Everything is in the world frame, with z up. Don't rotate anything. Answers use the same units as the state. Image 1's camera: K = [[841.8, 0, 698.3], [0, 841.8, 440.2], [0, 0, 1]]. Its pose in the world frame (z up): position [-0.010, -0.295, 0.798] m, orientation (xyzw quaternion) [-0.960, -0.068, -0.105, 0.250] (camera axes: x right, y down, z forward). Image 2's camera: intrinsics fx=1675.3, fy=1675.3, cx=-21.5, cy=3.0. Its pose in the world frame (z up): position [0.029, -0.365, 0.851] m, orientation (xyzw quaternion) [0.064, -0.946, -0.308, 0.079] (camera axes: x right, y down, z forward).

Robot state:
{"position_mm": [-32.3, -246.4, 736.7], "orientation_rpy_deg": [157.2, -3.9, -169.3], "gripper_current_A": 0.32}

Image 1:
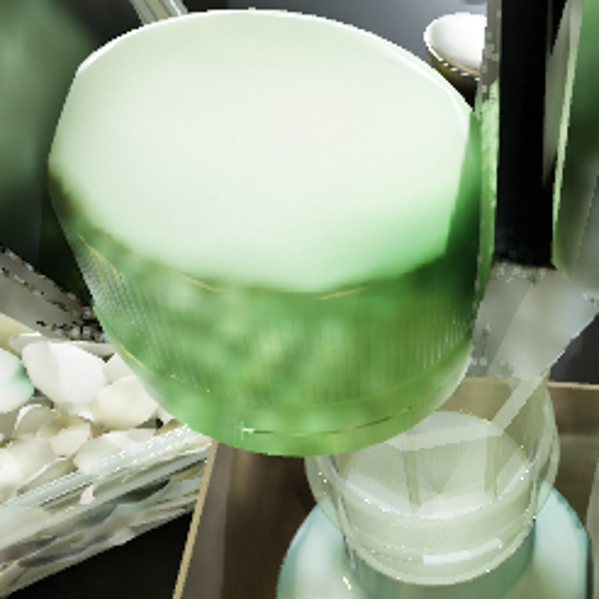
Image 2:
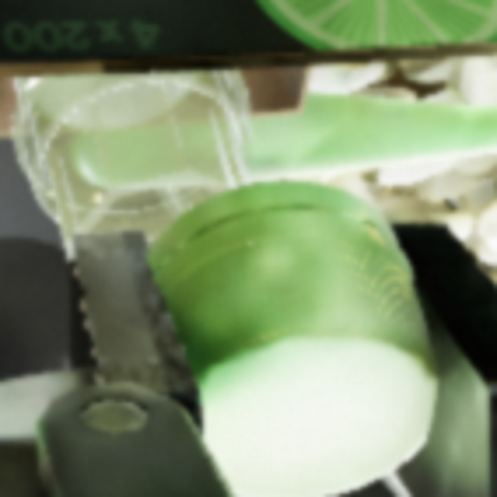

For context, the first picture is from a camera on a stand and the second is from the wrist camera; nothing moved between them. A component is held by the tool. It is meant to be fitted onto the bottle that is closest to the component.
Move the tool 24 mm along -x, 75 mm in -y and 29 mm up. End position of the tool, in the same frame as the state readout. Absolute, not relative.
[-56.3, -321.4, 765.7]

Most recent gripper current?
0.32 A

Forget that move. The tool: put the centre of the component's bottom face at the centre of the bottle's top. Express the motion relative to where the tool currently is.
[8.1, 3.4, -6.6]
